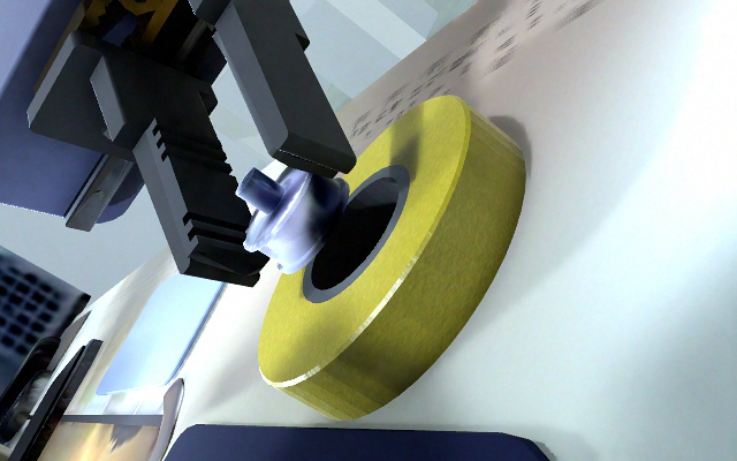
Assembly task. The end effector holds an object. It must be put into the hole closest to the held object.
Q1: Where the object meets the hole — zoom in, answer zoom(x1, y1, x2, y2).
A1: zoom(210, 170, 440, 400)
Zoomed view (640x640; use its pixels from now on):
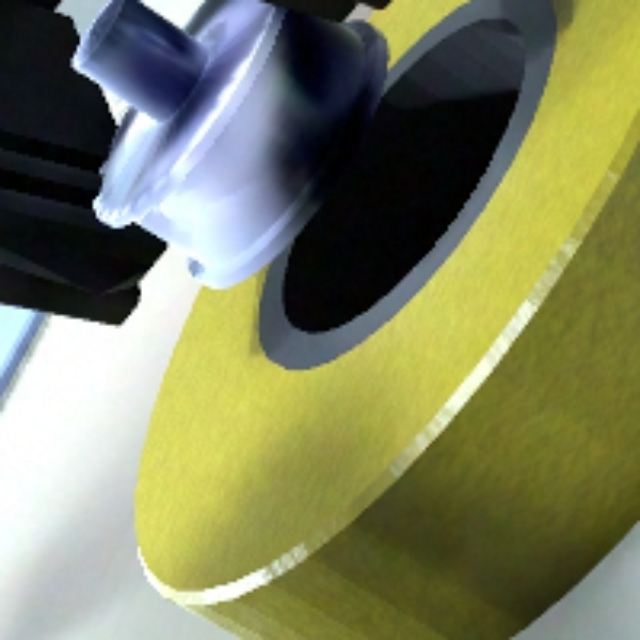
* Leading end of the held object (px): [290, 156]
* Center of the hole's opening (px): [397, 172]
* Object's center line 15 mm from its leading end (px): [105, 36]
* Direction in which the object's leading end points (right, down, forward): [0.78, 0.52, 0.34]
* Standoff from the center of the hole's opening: 7.1 mm
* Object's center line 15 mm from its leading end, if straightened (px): [106, 34]
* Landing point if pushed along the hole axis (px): [372, 211]

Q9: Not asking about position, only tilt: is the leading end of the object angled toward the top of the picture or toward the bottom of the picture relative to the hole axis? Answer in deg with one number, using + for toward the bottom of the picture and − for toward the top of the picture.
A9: -1
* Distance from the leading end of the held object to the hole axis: 3.2 mm
